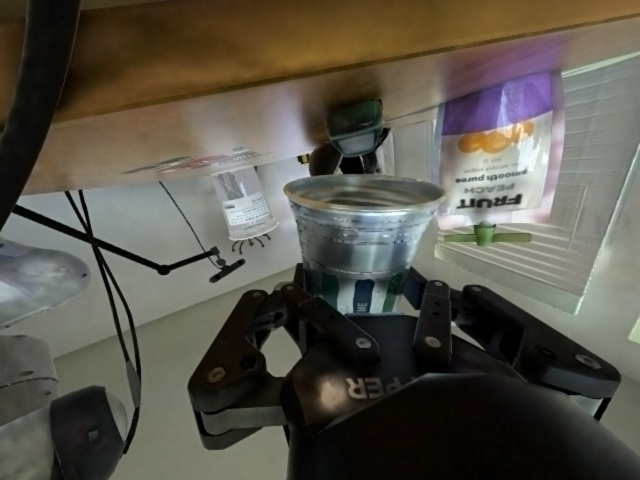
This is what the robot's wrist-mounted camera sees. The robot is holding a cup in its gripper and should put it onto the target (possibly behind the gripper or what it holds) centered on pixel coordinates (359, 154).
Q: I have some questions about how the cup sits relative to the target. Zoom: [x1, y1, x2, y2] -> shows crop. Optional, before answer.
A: [210, 70, 490, 350]
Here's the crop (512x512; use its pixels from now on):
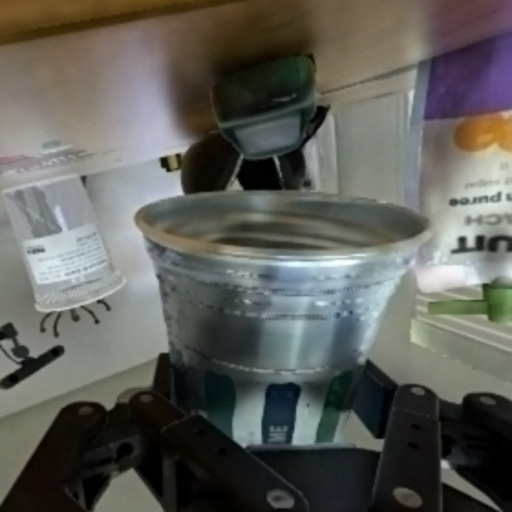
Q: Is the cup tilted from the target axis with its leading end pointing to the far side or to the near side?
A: Near side
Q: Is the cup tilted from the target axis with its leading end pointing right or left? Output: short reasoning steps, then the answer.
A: Leading end at (274, 209)
50 mm back along its center line: (263, 334)
If it were straight, that would be at (291, 335)
The difference has a component of 28.2 px left
At about 2.52 px/mm, that's 28.2 / 2.52 = 11.2 mm
Its back end leans asin(11.2 / 50) = 13° that way, so its leading end points right
=> Right
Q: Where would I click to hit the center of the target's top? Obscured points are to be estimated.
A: (272, 155)
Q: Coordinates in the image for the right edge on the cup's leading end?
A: (424, 213)
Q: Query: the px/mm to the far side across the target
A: 0.1
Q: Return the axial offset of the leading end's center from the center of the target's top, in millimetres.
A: 17.3
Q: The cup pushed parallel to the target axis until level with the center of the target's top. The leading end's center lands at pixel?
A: (267, 156)
